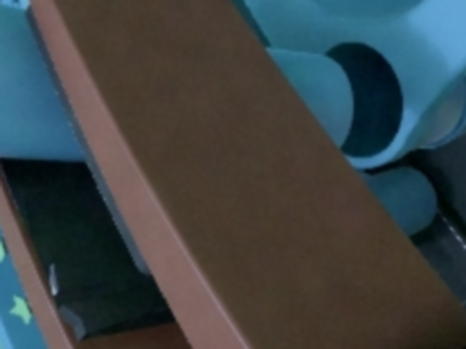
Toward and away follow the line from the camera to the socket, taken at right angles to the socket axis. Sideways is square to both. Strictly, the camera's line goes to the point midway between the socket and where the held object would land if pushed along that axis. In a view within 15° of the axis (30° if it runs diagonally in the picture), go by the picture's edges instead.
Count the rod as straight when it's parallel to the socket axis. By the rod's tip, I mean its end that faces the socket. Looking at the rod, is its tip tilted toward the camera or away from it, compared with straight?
toward

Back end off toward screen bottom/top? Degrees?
Toward screen top, 11°

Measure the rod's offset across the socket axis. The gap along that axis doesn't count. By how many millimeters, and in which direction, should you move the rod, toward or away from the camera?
4.0 mm toward the camera

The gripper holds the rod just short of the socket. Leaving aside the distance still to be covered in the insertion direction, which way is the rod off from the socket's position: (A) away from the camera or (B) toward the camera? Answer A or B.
A

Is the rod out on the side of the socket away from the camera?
Yes
